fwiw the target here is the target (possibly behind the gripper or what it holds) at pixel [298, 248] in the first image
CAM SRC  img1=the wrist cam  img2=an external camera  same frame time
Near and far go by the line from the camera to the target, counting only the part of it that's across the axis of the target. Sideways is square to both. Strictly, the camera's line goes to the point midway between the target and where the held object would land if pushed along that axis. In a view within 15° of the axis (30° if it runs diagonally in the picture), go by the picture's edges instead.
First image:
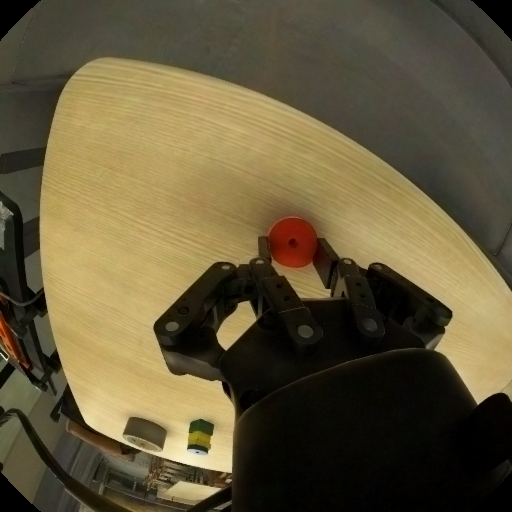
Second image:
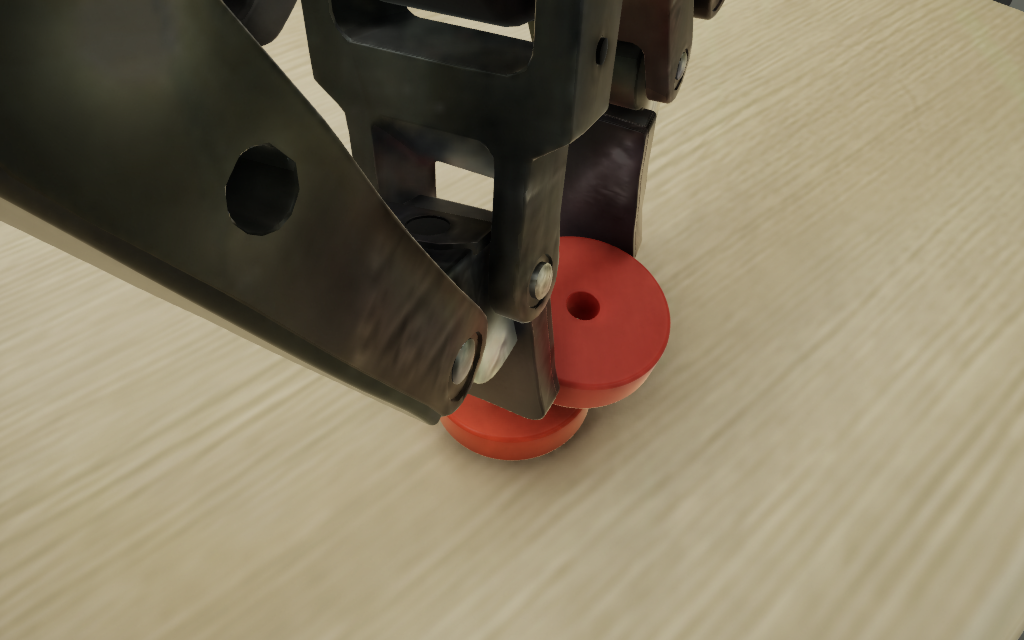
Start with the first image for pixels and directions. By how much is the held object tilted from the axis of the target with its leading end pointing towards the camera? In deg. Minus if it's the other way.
-8
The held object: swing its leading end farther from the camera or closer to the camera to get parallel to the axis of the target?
closer
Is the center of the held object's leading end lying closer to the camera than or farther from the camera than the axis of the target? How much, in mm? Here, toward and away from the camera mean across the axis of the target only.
closer, 13 mm
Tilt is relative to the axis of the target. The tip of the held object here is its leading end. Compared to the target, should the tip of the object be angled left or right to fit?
Right.
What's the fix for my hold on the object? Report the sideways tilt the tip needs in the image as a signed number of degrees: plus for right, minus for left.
6°
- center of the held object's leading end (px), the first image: (291, 240)
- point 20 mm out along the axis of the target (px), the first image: (302, 259)
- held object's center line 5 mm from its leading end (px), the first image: (292, 241)
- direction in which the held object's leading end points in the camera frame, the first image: [-0.02, -0.25, 0.97]
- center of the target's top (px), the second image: (511, 367)
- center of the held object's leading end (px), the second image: (572, 330)
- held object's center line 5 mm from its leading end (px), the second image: (578, 318)
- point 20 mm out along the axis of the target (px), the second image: (511, 309)
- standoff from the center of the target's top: 10 mm
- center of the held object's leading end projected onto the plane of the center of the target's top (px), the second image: (569, 359)
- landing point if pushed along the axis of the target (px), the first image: (289, 236)
